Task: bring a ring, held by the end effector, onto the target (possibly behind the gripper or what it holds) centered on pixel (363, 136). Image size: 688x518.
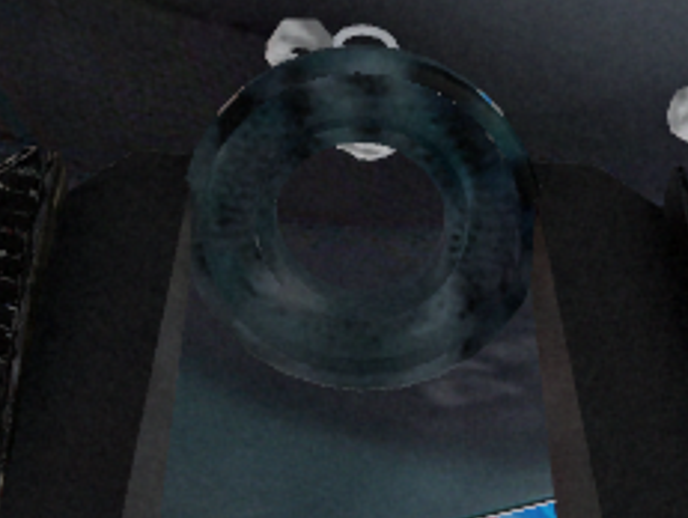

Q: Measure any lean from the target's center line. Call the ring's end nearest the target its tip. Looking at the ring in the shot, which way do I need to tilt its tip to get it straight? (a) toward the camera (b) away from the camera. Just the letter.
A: a

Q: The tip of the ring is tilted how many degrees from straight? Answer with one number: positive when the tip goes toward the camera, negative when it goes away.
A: -26°
